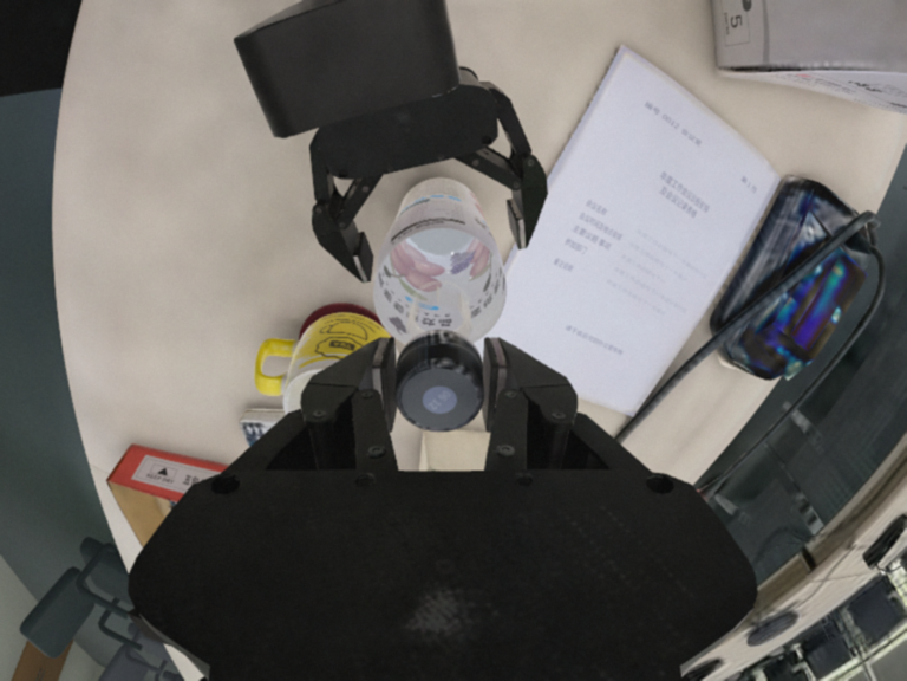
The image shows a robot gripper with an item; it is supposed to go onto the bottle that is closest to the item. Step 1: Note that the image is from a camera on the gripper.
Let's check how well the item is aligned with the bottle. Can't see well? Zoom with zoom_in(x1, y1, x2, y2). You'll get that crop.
zoom_in(340, 240, 520, 420)
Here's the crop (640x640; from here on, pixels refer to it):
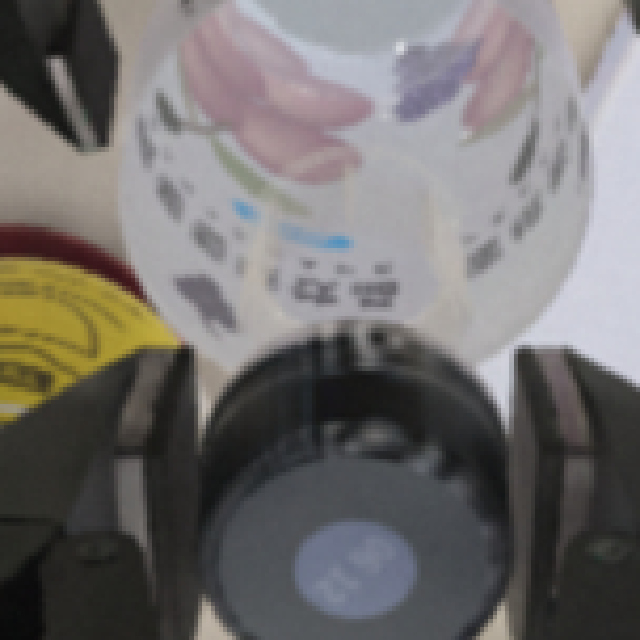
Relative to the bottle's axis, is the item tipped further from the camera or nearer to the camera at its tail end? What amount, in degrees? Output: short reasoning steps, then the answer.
Leading end at (354, 451)
20 mm back along its center line: (354, 568)
If it were straight, that would be at (355, 570)
The difference has a component of 2.7 px nearer to the camera
At about 8.39 px/mm, that's 2.7 / 8.39 = 0.3 mm
Its tail end leans asin(0.3 / 20) = 1° that way, so its leading end points further from the camera
Answer: Nearer, 1°
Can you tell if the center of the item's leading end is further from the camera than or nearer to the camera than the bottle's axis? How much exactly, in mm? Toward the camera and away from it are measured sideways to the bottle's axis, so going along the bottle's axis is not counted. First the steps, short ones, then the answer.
Leading end at (354, 451), bottle at (354, 326)
Gap along the axis ≈ 17.5 mm
Pushed straight on, it lands at (353, 366)
Its miss has a component of 39.5 px further from the camera
Scale that way ≈ 7.67 px/mm
Offset = 39.5 / 7.67 = 5.1 mm
Answer: Further, 5.1 mm
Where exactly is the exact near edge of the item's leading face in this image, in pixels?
(353, 316)
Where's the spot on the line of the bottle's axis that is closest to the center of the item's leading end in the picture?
(355, 410)
